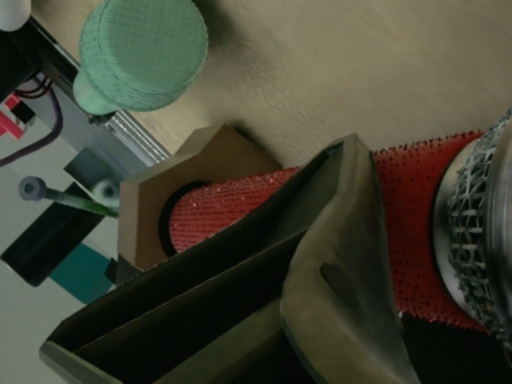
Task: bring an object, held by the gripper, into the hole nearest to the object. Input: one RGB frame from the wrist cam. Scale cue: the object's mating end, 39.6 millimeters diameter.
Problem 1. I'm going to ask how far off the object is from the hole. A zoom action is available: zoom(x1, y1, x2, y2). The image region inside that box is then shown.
zoom(120, 100, 310, 290)
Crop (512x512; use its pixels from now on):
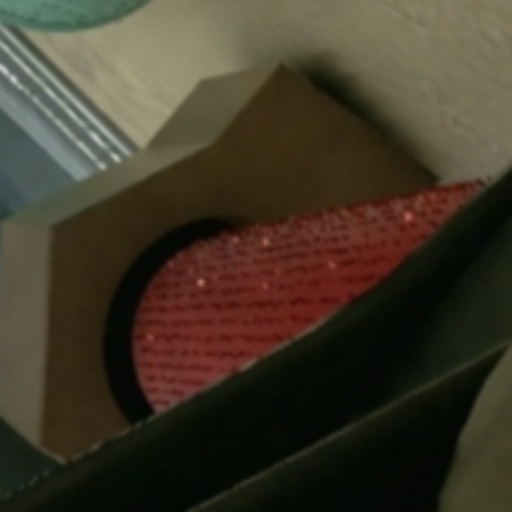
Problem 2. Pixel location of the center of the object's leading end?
(236, 341)
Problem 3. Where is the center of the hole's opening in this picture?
(228, 342)
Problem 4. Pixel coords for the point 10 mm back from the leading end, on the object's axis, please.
(253, 341)
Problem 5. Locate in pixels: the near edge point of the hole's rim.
(109, 305)
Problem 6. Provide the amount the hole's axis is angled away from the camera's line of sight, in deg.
18
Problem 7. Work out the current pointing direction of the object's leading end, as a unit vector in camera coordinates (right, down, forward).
[-0.38, 0.05, 0.92]
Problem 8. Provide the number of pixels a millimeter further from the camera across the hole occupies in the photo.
5.4
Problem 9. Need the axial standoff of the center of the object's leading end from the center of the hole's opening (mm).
2.3
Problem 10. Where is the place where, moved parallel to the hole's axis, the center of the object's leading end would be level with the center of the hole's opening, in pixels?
(232, 340)
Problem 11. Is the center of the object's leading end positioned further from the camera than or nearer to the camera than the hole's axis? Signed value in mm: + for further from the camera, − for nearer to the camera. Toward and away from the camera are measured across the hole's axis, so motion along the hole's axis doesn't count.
0.6
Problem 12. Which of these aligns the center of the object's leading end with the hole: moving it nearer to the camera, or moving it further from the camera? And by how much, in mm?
0.6 mm nearer
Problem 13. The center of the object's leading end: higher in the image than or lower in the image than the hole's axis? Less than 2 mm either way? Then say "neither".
neither
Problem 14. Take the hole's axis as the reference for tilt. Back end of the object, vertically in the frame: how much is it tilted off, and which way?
5°, up
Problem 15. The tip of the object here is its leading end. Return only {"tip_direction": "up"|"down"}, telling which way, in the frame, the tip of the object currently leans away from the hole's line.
{"tip_direction": "down"}
